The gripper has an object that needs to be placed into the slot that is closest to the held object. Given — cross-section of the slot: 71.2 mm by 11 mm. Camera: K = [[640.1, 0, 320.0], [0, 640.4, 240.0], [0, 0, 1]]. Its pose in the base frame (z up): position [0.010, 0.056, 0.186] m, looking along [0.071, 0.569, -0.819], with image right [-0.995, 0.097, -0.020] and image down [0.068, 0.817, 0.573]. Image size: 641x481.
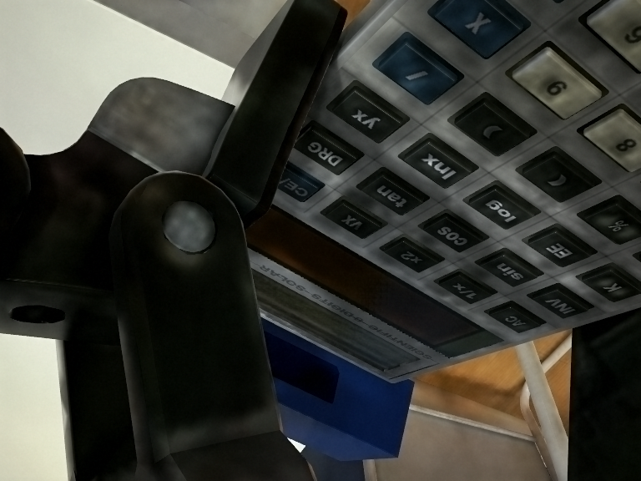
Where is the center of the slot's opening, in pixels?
[233, 336]
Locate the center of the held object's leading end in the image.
[282, 309]
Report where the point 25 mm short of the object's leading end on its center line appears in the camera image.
[342, 276]
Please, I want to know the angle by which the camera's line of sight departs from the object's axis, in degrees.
34°
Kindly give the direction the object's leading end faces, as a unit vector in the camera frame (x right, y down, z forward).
[-0.54, 0.36, 0.76]
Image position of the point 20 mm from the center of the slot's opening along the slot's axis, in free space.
[263, 320]
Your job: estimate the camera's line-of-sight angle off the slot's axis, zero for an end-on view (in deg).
25°
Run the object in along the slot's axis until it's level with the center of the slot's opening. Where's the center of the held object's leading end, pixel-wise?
[232, 334]
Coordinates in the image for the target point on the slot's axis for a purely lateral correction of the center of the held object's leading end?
[283, 311]
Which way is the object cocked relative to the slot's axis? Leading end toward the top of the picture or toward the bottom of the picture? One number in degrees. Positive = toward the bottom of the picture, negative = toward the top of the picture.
1
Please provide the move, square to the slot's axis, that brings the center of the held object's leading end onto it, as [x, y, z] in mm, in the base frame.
[-0.2, 0.4, 0.3]
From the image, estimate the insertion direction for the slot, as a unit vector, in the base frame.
[0.57, 0.67, -0.48]
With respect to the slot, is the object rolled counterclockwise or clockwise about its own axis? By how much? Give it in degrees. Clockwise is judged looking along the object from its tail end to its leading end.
counterclockwise, 1°
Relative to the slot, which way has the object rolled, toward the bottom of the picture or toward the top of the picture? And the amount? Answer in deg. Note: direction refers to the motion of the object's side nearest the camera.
down, 1°
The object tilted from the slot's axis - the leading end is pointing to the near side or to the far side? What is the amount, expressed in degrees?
near side, 5°
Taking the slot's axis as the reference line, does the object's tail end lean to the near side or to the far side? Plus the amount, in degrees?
far side, 5°
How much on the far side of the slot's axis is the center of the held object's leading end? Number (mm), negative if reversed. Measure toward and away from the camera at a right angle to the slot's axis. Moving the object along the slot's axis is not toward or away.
0.0
